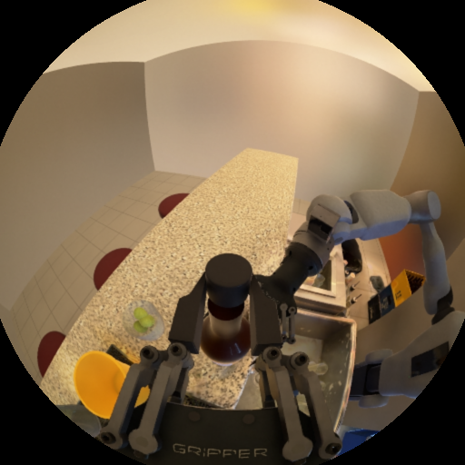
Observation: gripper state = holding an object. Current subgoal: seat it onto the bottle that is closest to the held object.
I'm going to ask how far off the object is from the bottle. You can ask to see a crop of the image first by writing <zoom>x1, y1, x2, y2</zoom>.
<zoom>170, 250, 270, 350</zoom>
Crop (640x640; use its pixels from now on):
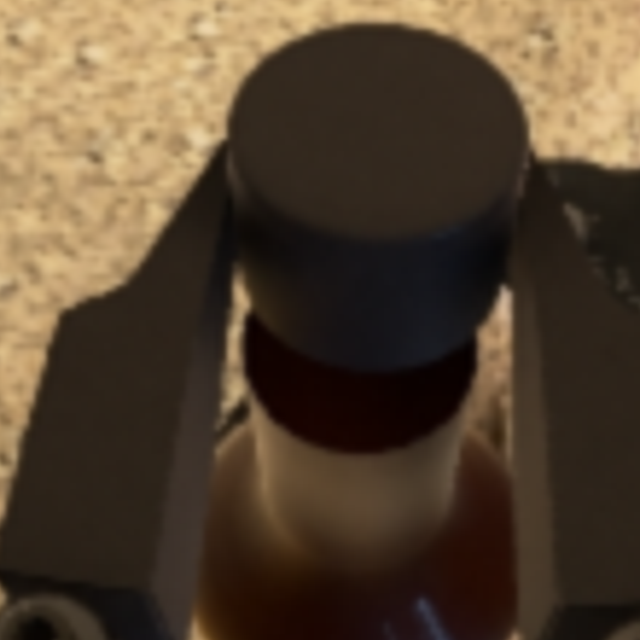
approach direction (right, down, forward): [-0.04, 0.73, 0.68]

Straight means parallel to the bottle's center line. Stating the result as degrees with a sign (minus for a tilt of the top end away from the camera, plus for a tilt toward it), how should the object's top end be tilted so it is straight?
+9°

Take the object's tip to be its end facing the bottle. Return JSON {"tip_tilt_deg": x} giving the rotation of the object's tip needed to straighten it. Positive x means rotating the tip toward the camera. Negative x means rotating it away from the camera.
{"tip_tilt_deg": -9}
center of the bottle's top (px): (360, 340)
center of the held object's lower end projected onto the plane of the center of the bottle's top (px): (372, 278)
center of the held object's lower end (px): (373, 257)
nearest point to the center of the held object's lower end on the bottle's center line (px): (360, 321)
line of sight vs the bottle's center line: 23°

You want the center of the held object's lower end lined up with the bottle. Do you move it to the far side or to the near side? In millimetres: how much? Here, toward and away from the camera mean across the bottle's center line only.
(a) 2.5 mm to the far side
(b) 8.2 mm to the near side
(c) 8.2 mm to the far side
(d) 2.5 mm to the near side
b

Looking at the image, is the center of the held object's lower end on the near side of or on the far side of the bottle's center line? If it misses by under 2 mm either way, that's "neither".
far side
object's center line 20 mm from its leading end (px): (377, 143)
